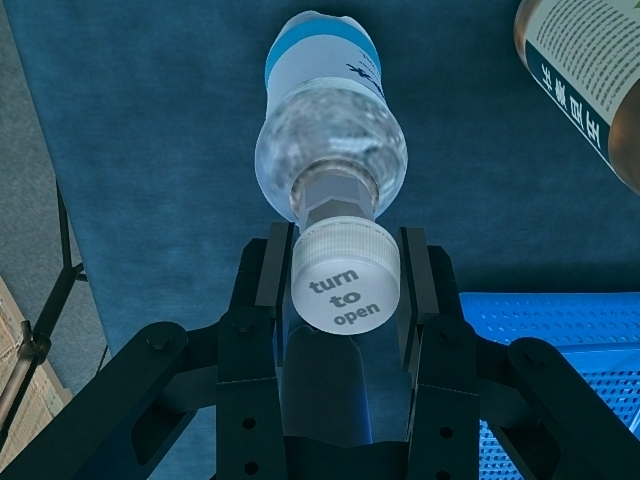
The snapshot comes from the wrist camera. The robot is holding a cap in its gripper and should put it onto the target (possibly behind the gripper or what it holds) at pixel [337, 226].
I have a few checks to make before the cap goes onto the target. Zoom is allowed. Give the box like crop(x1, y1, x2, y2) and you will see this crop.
crop(200, 90, 470, 360)
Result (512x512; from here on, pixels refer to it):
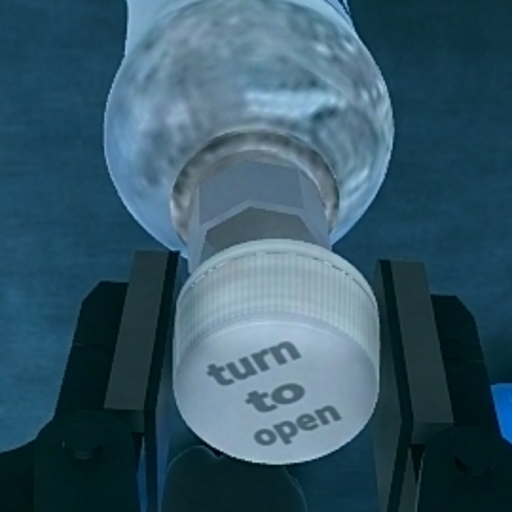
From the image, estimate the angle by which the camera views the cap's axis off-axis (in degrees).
38.7
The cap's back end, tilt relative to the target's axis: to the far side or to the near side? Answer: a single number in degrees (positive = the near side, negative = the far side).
0.0
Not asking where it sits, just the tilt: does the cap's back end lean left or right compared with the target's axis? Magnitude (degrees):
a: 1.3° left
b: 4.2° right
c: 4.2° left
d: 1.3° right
c
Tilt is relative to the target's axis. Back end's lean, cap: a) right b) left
b
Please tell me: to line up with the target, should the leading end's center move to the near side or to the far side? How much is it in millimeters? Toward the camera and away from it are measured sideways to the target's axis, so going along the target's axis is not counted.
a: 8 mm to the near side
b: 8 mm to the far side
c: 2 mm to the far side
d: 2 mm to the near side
b
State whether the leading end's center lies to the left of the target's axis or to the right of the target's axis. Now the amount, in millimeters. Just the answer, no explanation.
2 mm right
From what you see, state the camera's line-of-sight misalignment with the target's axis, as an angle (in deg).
35.3
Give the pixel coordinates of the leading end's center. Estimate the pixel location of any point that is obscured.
(276, 321)
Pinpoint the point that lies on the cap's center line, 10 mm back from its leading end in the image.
(275, 364)
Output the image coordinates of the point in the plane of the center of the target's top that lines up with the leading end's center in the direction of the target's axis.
(265, 219)
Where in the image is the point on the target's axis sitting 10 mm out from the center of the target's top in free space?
(263, 292)
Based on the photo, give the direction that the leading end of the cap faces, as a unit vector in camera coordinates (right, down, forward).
[0.04, -0.60, 0.80]
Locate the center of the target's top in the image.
(260, 259)
